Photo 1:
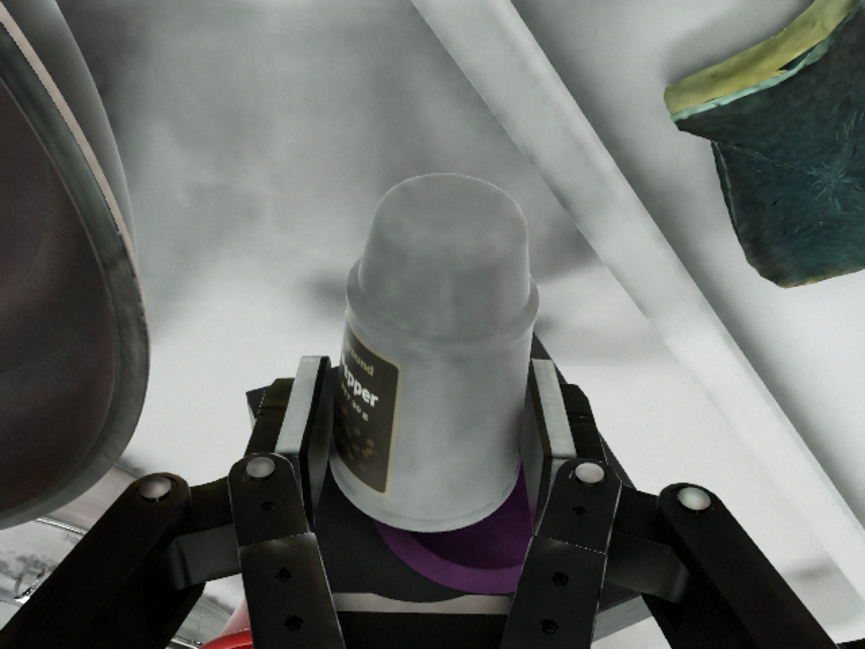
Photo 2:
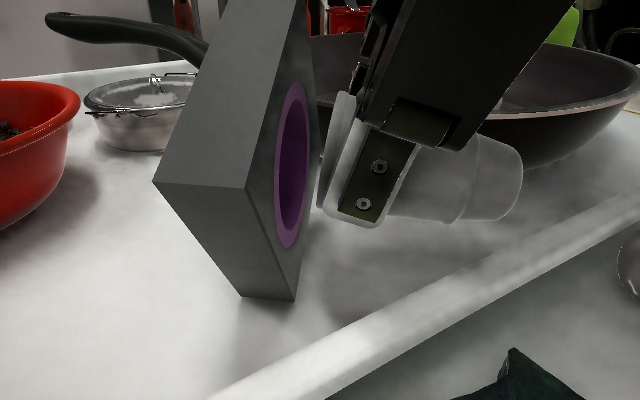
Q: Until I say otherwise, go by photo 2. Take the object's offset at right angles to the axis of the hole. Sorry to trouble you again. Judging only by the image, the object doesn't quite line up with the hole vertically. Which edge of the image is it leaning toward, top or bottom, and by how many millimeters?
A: Top, 6.7 mm
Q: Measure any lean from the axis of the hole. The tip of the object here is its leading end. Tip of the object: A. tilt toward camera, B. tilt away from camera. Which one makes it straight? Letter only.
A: B
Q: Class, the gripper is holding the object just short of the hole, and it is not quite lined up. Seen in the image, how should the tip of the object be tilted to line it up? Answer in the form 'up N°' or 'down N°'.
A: down 7°
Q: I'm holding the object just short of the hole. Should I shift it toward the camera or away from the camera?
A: I should shift it toward the camera.
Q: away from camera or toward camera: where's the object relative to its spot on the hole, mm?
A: away from camera, 13.6 mm
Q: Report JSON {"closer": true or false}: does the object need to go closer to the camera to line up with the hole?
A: {"closer": true}
